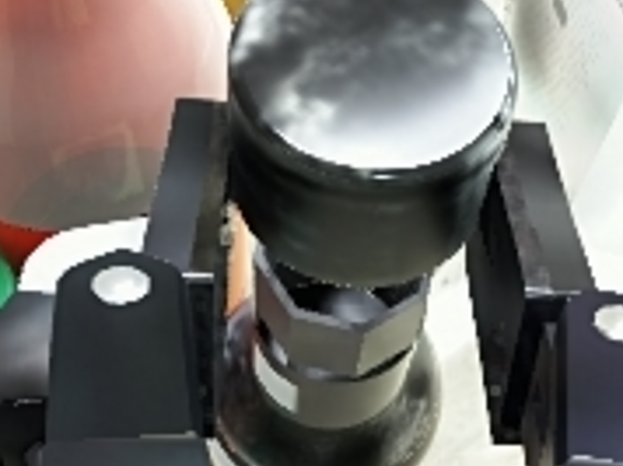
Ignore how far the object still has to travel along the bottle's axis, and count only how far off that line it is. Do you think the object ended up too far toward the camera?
Yes

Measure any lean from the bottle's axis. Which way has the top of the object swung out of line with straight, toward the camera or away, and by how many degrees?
Away from the camera, 3°
